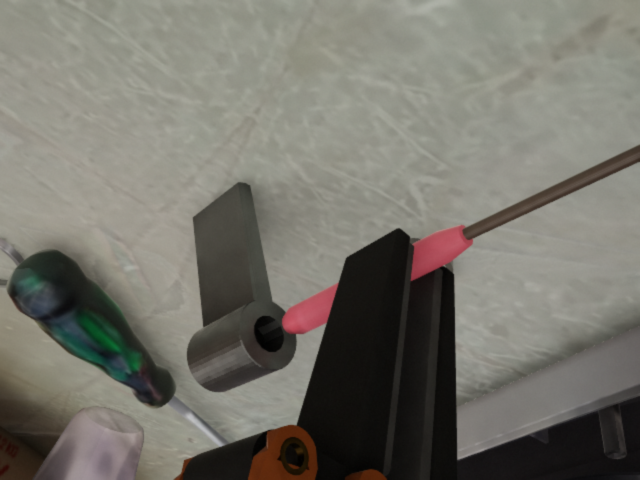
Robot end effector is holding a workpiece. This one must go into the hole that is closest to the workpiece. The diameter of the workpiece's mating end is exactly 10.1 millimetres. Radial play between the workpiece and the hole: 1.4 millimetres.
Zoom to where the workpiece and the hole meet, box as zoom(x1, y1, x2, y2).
zoom(240, 260, 370, 390)
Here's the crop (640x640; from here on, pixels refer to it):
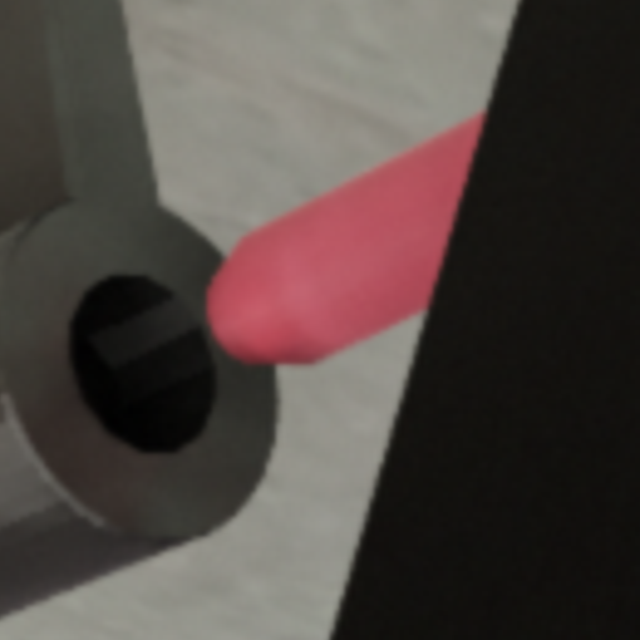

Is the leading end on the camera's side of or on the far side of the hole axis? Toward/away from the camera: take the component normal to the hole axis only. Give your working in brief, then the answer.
Leading end at (244, 315), hole at (143, 362)
Gap along the axis ≈ 5.9 mm
Pushed straight in, it lands at (189, 341)
Its miss has a component of 50.7 px away from the camera
Scale that way ≈ 10.68 px/mm
Offset = 50.7 / 10.68 = 4.7 mm
Answer: Far side

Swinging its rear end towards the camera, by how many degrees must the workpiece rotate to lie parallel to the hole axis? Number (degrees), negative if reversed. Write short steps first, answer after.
If it were straight, the workpiece would be seen about 45° from end-on
It's seen about 45° from end-on
Its rear end leans 45 - 45 = 0°
Answer: 0
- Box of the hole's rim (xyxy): [69, 274, 214, 452]
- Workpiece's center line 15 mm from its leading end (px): (393, 244)
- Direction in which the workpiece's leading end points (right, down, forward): [-0.68, 0.40, 0.62]
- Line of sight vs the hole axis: 43°
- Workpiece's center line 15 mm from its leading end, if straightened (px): (393, 245)
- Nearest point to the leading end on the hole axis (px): (198, 336)
